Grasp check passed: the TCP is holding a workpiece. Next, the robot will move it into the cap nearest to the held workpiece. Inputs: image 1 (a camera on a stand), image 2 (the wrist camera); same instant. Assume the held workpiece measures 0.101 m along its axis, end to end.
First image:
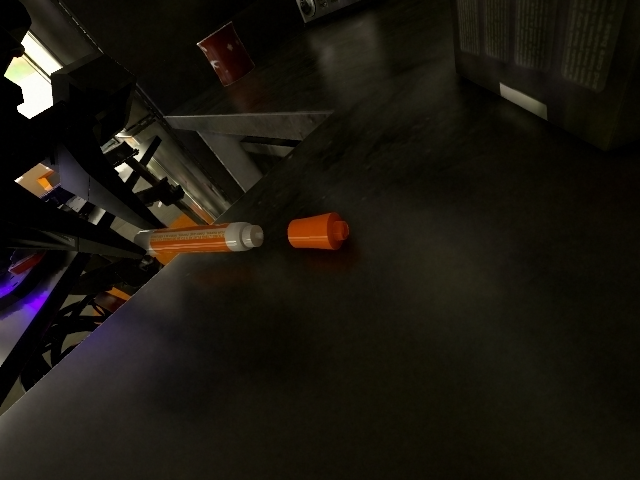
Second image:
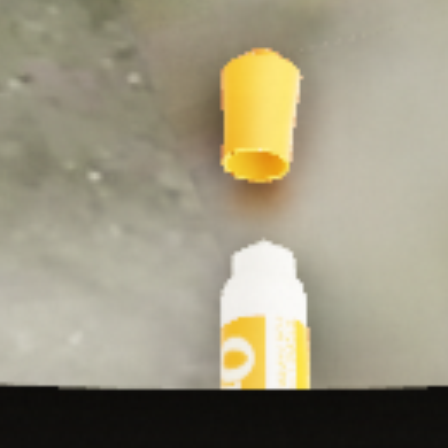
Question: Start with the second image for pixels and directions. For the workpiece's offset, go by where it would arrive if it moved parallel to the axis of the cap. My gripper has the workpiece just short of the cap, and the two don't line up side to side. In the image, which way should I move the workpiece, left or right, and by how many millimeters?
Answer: Left, 2.4 mm
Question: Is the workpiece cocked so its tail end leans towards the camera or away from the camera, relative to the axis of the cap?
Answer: towards
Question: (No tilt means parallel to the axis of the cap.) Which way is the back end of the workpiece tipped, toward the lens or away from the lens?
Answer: Toward the lens
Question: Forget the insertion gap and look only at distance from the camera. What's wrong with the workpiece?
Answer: Too close to the camera.
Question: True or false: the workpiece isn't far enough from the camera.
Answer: True
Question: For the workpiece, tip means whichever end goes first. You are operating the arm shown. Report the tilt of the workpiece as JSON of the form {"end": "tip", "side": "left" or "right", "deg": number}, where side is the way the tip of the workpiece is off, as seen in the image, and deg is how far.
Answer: {"end": "tip", "side": "left", "deg": 4}
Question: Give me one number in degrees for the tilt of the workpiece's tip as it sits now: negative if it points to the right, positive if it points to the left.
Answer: +4°
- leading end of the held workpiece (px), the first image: [263, 235]
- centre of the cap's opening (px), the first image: [296, 233]
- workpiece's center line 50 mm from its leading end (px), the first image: [197, 239]
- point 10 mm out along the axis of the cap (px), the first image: [281, 234]
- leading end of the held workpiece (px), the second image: [263, 241]
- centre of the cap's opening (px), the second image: [256, 165]
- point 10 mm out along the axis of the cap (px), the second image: [253, 205]
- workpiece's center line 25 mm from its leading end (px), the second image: [265, 356]
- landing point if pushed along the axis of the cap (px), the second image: [267, 159]
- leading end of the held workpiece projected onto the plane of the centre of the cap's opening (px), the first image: [291, 233]
